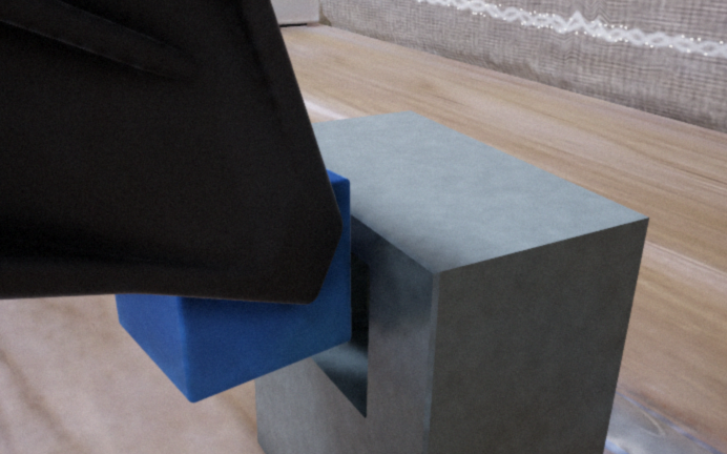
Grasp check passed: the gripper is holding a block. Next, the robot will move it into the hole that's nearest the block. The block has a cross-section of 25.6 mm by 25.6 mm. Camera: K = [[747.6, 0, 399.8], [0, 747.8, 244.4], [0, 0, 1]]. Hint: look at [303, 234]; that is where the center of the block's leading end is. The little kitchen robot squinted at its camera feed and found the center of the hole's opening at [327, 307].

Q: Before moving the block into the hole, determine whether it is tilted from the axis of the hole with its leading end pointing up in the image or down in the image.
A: Up

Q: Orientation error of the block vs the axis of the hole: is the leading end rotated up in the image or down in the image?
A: Up

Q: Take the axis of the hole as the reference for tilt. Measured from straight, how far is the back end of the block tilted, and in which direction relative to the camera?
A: 6°, toward the camera

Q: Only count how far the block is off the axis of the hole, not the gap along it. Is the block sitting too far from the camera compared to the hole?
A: No

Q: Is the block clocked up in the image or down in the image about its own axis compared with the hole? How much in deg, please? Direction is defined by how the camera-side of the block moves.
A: Up, 1°

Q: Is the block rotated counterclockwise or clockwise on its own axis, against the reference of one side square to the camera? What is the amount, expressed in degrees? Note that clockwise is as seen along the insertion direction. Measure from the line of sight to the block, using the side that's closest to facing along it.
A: Clockwise, 28°
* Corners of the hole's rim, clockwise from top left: [290, 203], [370, 266], [366, 419], [293, 338]
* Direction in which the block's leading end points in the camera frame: [0.78, -0.25, 0.58]
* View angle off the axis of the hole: 67°
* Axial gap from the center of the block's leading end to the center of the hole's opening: 4 mm
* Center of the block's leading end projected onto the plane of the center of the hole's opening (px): [327, 229]
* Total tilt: 7°
